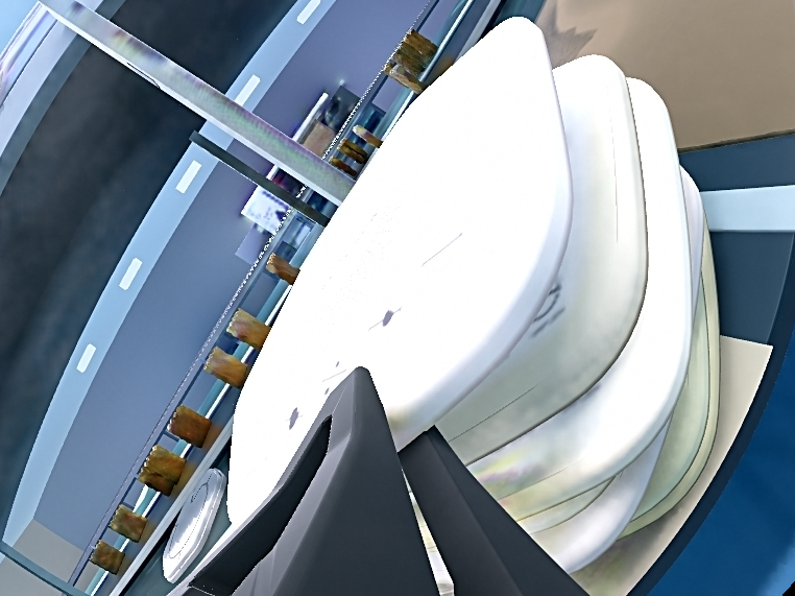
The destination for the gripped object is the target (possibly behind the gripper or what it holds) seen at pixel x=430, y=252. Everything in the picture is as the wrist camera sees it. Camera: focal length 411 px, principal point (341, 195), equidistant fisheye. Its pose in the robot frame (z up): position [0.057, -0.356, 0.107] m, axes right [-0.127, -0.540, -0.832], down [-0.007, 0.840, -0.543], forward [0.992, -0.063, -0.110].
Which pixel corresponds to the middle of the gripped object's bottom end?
(367, 260)

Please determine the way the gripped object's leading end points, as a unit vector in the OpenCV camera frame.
[0.84, 0.52, 0.11]

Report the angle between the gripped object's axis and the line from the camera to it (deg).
76

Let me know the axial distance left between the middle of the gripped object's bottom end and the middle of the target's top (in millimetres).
30

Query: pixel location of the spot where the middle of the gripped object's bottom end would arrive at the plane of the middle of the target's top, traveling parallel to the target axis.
(416, 290)

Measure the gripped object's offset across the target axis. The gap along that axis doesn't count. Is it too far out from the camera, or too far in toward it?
Too far in toward the camera, 12 mm.

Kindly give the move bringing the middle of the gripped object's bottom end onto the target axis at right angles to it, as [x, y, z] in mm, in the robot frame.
[11.6, -20.6, 0.0]

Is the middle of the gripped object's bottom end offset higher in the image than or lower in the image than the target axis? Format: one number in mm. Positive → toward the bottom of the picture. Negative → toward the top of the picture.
20

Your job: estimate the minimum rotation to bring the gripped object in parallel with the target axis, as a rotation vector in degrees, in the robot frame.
[1, 0, 0]

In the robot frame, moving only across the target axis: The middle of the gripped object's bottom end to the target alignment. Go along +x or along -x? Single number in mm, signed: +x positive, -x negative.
12

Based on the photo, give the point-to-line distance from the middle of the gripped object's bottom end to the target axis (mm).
24

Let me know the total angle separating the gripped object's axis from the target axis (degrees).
1
